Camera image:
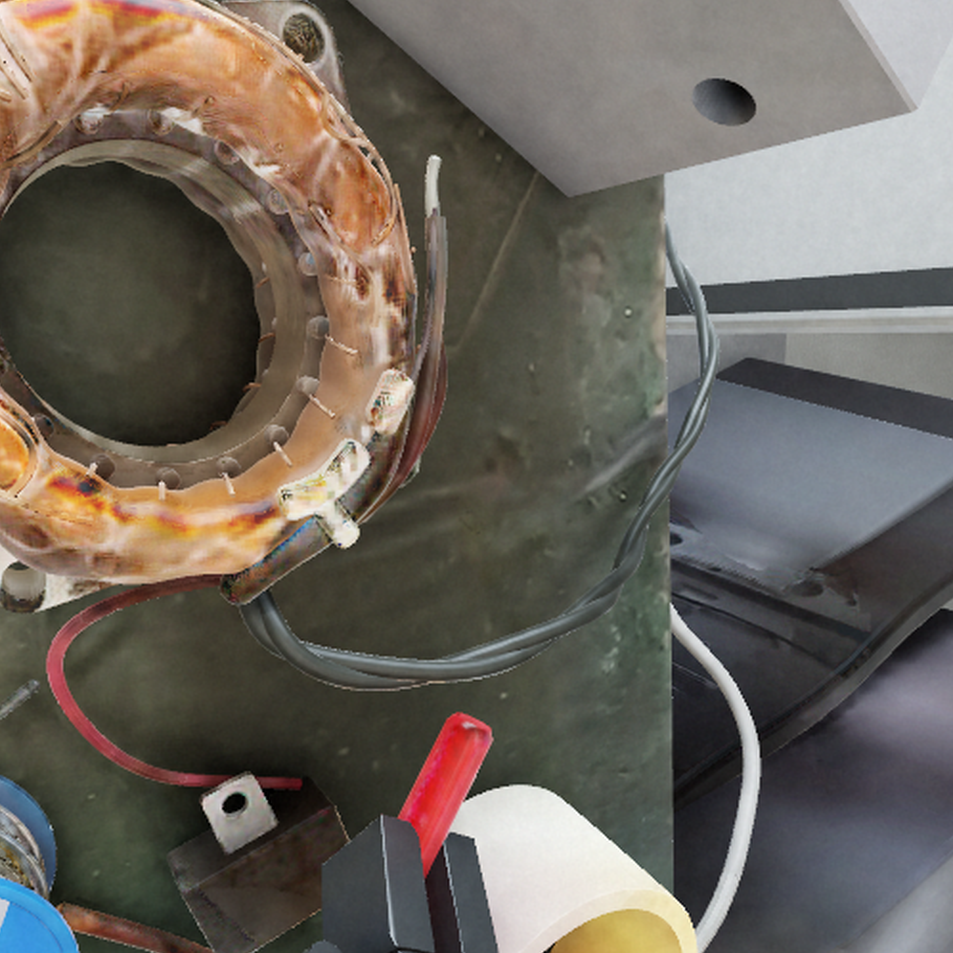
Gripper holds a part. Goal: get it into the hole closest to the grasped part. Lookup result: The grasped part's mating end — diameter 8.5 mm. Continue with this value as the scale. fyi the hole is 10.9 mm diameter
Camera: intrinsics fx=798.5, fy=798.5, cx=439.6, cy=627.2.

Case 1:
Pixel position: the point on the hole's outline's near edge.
[732, 81]
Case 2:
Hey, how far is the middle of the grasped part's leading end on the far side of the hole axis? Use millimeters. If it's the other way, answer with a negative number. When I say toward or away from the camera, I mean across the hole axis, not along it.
-7
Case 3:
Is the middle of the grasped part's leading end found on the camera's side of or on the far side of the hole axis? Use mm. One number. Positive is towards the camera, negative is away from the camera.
7
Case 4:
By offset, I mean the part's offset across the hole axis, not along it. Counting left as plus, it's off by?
-5 mm
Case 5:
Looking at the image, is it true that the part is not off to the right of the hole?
No
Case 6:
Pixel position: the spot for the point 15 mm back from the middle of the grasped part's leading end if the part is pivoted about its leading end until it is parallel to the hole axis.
[436, 803]
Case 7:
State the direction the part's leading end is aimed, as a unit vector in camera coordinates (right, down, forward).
[0.43, -0.90, -0.07]
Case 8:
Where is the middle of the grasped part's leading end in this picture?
[473, 721]
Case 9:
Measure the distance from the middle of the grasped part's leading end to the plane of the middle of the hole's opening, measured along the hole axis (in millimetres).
109 mm
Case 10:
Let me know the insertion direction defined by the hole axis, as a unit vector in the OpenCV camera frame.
[0.41, -0.91, -0.07]
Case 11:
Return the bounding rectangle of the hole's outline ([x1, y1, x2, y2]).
[691, 78, 756, 125]
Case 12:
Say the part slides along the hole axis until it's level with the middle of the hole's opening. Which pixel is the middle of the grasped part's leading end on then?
[765, 84]
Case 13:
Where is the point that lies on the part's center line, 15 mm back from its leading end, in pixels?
[434, 802]
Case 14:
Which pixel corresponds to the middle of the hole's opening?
[723, 102]
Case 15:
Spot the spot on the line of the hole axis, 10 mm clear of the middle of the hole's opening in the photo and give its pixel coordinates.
[697, 161]
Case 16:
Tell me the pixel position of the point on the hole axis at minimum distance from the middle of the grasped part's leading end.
[450, 702]
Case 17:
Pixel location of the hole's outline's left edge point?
[692, 90]
